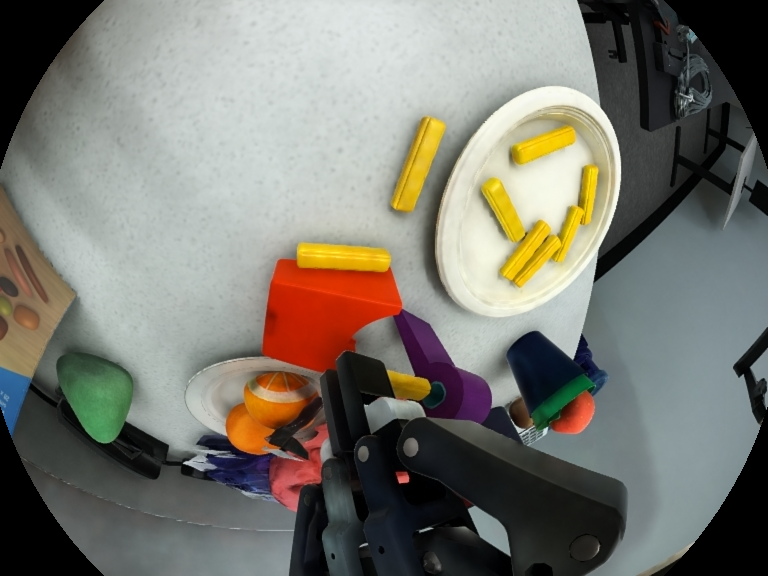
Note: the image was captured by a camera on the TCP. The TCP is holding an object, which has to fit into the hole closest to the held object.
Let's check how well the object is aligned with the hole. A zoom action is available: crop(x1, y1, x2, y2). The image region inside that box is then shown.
crop(360, 340, 460, 440)
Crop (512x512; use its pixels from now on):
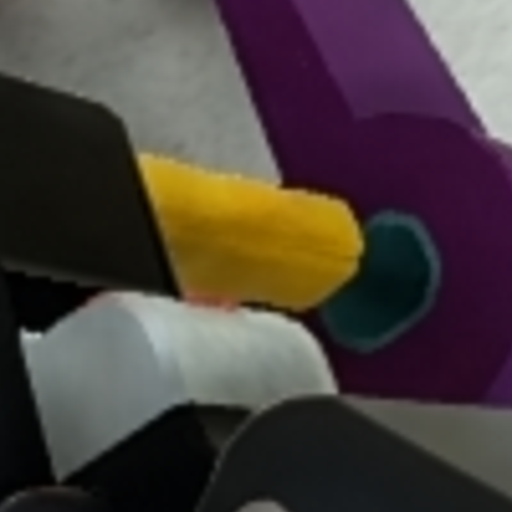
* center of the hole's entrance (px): (376, 282)
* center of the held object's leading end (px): (325, 255)
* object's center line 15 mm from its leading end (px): (229, 238)
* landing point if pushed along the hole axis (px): (367, 266)
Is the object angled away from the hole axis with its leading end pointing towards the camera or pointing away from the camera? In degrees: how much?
3° towards
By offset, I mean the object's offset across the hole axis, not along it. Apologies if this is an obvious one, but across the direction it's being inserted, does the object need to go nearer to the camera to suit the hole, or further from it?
nearer
